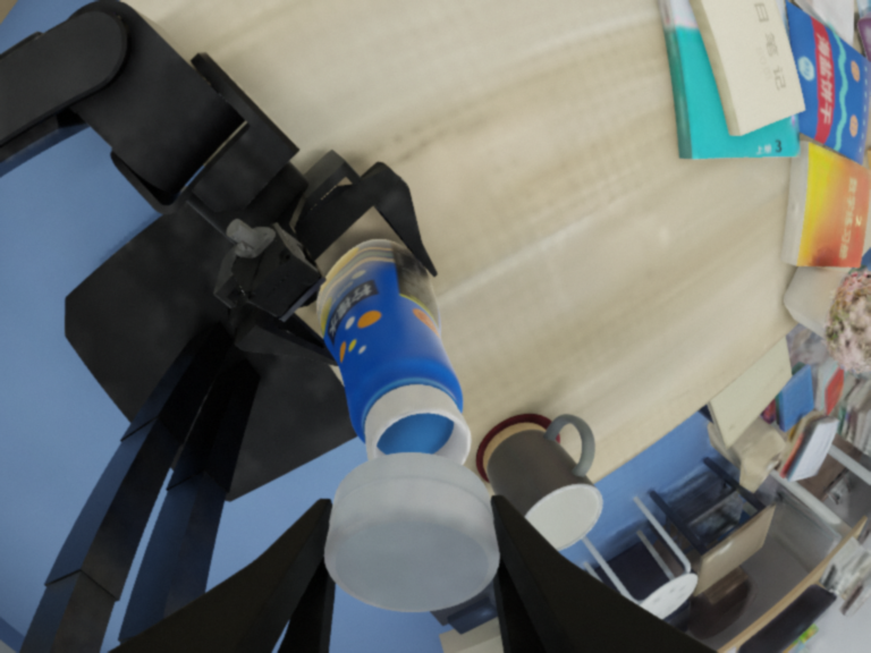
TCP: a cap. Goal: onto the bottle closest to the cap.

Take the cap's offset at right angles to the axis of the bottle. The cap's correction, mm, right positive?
7.3 mm
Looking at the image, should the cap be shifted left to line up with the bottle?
No
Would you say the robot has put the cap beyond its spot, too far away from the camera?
No
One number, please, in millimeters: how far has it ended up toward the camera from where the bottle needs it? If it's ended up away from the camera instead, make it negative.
+6.6 mm
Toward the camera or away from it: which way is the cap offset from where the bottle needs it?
Toward
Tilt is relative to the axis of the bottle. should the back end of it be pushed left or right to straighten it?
right
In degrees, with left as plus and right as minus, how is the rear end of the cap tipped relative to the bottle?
+10.5°
